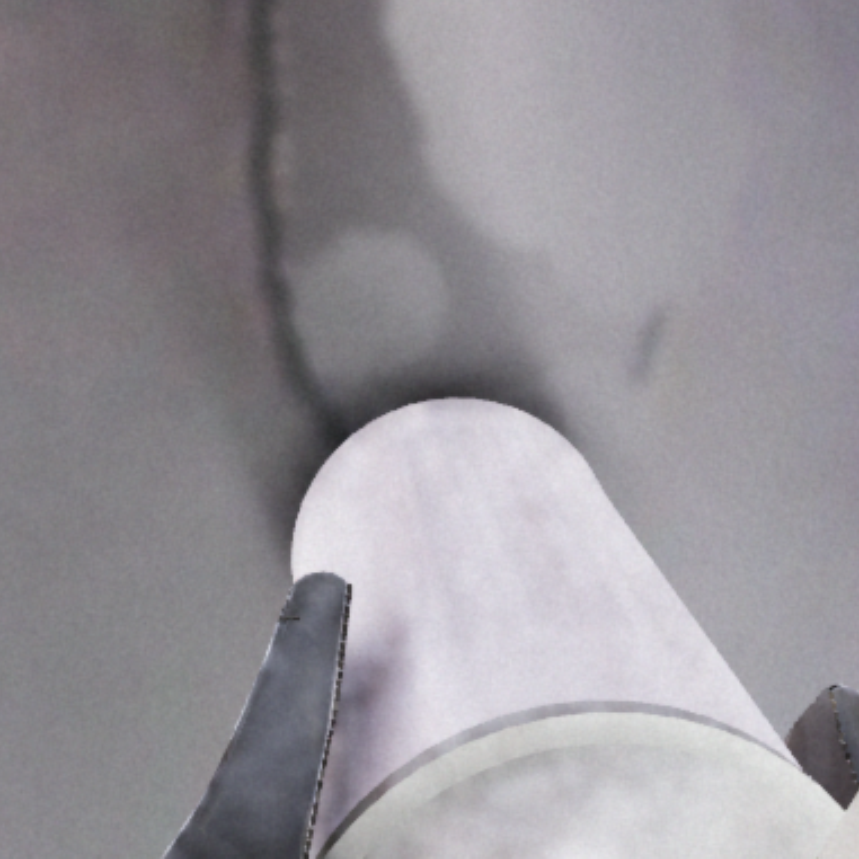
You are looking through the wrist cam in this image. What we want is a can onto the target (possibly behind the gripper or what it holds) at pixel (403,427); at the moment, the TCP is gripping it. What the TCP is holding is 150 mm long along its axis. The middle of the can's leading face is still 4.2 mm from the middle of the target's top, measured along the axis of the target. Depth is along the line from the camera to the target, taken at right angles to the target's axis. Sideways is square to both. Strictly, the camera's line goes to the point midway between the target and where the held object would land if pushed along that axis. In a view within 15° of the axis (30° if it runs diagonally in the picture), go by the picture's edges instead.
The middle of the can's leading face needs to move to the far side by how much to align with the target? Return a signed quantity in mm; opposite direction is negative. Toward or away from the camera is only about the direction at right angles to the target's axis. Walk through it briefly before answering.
Leading end at (453, 552), target at (403, 427)
Gap along the axis ≈ 4.2 mm
Pushed straight on, it lands at (449, 545)
Its miss has a component of 125.1 px to the far side
Scale that way ≈ 5.92 px/mm
Offset = 125.1 / 5.92 = 21.1 mm
=> -21.1

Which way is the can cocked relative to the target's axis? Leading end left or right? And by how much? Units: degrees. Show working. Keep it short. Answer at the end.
Leading end at (453, 552)
50 mm back along its center line: (490, 677)
If it were straight, that would be at (514, 662)
The difference has a component of 28.0 px left
At about 7.88 px/mm, that's 28.0 / 7.88 = 3.6 mm
Its tail end leans asin(3.6 / 50) = 4° that way, so its leading end points right
=> 4 degrees right
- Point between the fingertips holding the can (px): (573, 663)
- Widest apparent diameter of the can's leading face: 321 px
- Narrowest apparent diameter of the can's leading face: 304 px
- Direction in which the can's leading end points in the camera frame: [-0.09, -0.16, 0.98]
